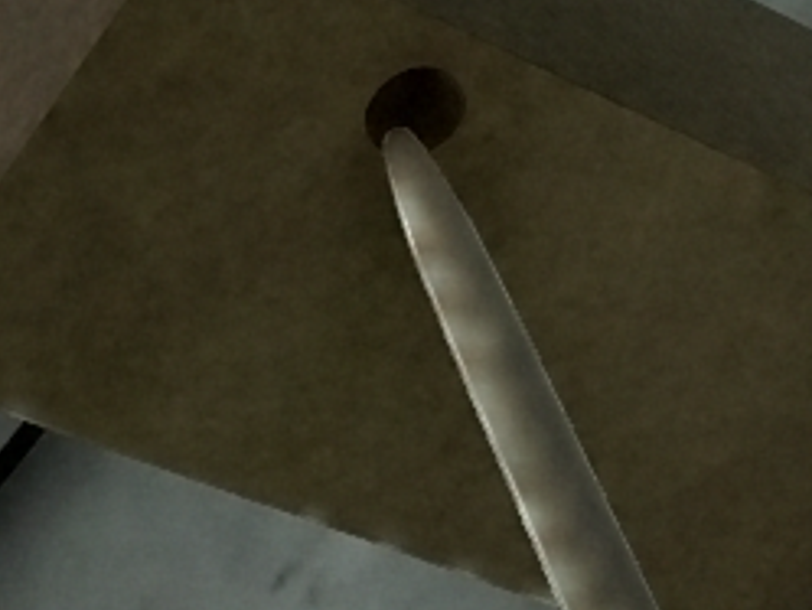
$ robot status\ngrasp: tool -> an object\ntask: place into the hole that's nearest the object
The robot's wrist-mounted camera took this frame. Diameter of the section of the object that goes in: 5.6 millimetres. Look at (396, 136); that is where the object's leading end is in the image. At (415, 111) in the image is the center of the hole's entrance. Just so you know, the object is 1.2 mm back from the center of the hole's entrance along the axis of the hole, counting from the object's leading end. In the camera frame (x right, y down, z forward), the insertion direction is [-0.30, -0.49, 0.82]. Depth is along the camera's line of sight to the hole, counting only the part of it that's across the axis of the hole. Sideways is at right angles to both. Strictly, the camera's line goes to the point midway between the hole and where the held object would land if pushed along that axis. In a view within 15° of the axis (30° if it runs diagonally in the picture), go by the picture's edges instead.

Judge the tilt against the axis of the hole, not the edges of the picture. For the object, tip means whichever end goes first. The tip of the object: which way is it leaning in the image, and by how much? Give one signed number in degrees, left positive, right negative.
-3°
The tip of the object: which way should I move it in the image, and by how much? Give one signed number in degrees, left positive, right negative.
3°
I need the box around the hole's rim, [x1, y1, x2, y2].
[364, 66, 466, 156]
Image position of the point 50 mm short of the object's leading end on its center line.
(577, 540)
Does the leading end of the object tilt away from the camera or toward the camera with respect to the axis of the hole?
Away
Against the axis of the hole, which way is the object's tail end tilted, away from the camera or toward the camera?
Toward
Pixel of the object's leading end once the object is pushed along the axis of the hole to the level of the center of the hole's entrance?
(391, 128)
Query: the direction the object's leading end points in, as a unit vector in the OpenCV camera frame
[-0.23, -0.46, 0.86]
